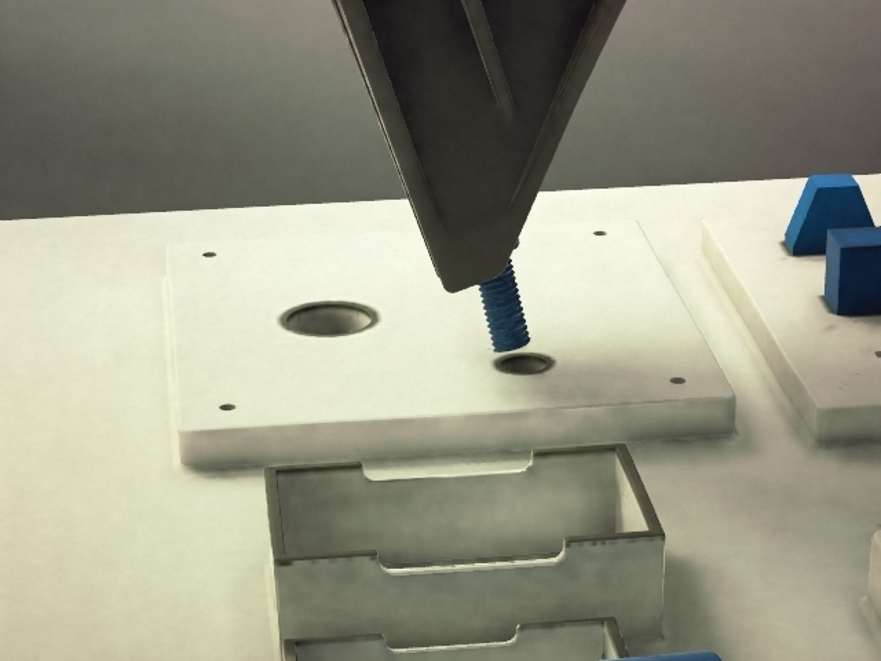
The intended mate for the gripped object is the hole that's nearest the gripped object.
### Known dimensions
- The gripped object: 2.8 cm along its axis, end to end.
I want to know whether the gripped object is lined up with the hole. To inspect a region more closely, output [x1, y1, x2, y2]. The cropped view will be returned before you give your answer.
[410, 240, 580, 410]
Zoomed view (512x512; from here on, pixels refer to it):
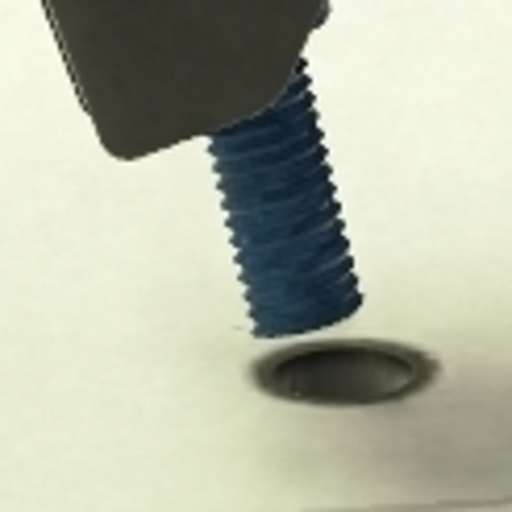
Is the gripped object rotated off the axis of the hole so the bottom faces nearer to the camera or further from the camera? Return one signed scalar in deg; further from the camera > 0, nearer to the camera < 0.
-9
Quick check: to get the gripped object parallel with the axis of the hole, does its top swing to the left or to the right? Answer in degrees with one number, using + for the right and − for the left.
12
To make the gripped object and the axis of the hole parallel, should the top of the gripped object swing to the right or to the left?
Right
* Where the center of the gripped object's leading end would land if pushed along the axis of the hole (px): (309, 376)
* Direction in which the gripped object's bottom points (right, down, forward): [0.22, 0.95, 0.20]
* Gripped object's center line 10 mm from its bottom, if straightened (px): (307, 183)
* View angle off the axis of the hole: 68 degrees
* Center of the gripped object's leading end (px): (308, 320)
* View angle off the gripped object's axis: 78 degrees
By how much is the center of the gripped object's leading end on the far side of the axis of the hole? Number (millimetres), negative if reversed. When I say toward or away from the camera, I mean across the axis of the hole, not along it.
-0.8
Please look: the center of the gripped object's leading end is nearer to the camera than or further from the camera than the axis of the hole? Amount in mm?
0.8 mm nearer
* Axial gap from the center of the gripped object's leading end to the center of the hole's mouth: 4.1 mm
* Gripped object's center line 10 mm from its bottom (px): (276, 180)
